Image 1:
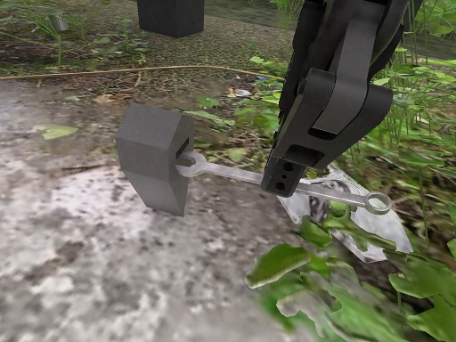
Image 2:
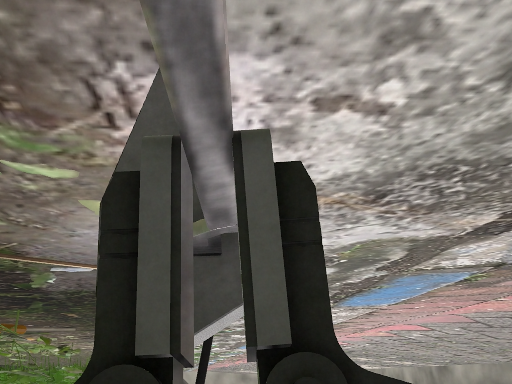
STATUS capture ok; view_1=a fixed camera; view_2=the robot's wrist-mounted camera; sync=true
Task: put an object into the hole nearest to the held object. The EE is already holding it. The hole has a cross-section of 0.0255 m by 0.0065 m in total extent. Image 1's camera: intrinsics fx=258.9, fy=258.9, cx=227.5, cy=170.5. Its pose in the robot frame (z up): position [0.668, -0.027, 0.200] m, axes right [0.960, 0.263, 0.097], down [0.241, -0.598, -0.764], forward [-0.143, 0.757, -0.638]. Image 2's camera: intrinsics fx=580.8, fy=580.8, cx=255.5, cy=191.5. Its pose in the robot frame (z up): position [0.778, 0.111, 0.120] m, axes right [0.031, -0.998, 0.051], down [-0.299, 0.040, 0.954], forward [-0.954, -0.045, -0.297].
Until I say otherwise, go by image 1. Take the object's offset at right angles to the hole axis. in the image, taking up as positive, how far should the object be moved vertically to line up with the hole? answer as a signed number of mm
+10.4 mm
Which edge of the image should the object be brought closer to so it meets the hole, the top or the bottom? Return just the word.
top
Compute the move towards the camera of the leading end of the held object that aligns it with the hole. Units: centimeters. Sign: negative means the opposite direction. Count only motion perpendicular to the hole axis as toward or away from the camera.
-0.96
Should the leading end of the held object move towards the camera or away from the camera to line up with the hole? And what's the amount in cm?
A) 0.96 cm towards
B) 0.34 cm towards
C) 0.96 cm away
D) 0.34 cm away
C
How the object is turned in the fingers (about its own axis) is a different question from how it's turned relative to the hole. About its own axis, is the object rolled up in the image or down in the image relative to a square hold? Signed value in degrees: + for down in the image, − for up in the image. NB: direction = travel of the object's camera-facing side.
8
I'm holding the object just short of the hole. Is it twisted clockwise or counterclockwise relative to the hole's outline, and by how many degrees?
Counterclockwise, 9 degrees.
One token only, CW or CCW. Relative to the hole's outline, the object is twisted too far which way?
CCW
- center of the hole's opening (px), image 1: (182, 148)
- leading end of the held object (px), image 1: (177, 160)
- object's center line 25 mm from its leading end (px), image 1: (210, 167)
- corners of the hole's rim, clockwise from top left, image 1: (188, 136), (188, 143), (176, 160), (175, 153)
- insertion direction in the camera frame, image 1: [-0.96, -0.24, 0.14]
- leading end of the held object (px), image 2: (225, 236)
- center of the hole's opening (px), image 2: (180, 246)
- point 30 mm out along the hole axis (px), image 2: (169, 222)
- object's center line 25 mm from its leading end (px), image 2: (221, 218)
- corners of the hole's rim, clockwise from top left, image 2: (138, 237), (221, 234), (221, 255), (138, 258)
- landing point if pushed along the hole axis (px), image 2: (225, 238)
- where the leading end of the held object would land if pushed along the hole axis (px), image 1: (175, 160)
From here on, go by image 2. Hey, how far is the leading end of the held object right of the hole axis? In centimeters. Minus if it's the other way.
1.38
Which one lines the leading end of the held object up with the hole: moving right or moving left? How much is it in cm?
1.38 cm left
